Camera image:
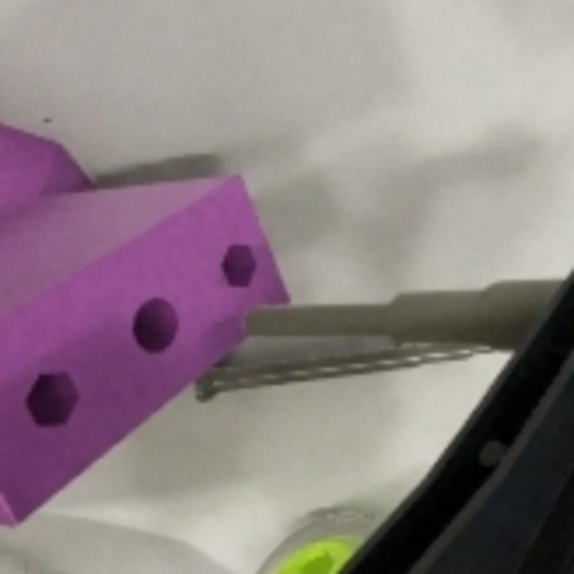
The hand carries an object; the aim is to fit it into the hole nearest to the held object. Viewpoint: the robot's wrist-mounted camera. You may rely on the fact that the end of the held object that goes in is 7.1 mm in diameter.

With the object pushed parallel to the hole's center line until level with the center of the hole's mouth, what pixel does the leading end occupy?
(129, 325)
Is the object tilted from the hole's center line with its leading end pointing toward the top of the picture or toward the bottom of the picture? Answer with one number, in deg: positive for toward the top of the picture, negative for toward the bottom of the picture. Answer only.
0
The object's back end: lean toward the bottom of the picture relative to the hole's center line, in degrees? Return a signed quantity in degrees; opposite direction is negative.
0
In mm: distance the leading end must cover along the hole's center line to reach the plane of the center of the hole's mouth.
22.7 mm
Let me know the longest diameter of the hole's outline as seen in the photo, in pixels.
55 px
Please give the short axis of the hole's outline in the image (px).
44 px
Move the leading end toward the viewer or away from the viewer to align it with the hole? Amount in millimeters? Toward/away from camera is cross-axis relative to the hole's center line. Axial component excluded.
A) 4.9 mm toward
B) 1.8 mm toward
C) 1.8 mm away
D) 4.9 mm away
D
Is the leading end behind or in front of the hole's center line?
in front
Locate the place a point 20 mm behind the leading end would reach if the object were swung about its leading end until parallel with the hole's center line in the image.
(350, 319)
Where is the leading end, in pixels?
(240, 322)
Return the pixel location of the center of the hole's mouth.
(156, 325)
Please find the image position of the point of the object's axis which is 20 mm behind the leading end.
(349, 319)
